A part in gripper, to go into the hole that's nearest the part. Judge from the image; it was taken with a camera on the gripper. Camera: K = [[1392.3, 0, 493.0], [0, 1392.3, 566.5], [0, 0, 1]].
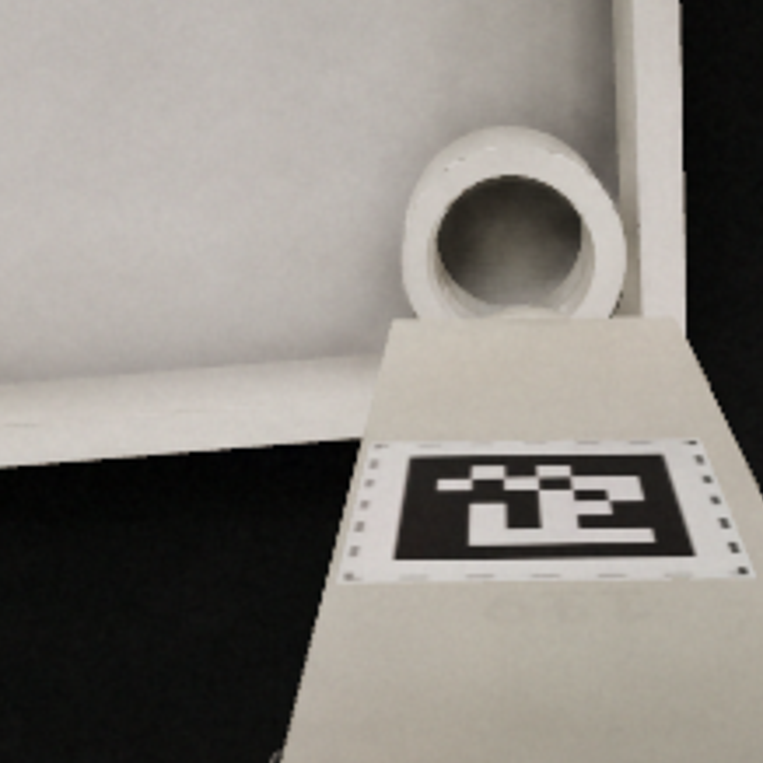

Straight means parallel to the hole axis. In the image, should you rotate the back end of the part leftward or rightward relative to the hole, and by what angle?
Rightward, 2°
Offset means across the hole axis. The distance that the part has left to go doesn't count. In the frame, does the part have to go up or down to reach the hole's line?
It has to go up in the frame.
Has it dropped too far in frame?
Yes
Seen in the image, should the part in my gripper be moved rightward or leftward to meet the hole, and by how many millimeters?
Leftward, 0.9 mm
